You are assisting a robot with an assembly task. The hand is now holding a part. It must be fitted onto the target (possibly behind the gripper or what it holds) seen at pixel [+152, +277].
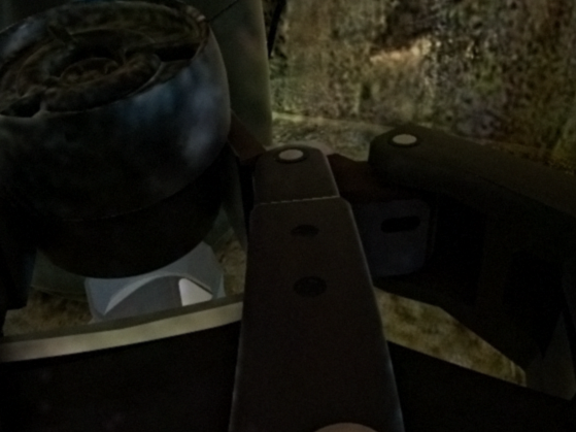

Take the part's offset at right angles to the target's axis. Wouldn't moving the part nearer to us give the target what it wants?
No
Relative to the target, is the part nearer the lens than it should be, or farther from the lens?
Nearer
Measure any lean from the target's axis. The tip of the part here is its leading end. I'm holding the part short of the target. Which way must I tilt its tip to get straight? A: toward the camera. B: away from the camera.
A
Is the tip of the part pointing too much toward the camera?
No
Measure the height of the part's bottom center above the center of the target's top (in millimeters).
35
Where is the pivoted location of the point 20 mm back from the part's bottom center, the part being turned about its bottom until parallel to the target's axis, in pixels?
[107, 132]
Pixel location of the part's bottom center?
[123, 202]
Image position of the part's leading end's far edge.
[111, 144]
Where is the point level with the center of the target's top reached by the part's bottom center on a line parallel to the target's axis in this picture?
[145, 292]
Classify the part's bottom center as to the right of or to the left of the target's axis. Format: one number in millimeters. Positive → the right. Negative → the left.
-3
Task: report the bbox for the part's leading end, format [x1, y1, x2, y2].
[30, 140, 222, 282]
